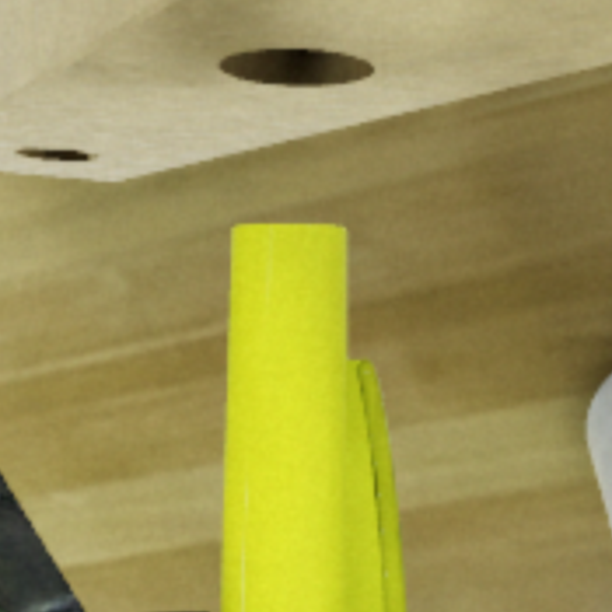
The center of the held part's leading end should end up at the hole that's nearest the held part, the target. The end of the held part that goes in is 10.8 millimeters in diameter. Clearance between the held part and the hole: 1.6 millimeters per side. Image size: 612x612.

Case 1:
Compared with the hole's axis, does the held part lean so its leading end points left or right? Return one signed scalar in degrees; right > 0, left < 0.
-1

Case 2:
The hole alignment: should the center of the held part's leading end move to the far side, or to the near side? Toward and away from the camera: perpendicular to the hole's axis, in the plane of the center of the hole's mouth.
near side
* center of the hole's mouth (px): [296, 69]
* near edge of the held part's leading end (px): [289, 222]
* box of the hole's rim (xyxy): [219, 48, 374, 86]
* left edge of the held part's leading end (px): [232, 226]
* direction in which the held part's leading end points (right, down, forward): [0.00, -0.99, 0.13]
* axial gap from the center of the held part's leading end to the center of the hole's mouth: 13.8 mm
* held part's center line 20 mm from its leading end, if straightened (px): [282, 448]
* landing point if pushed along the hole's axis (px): [294, 81]
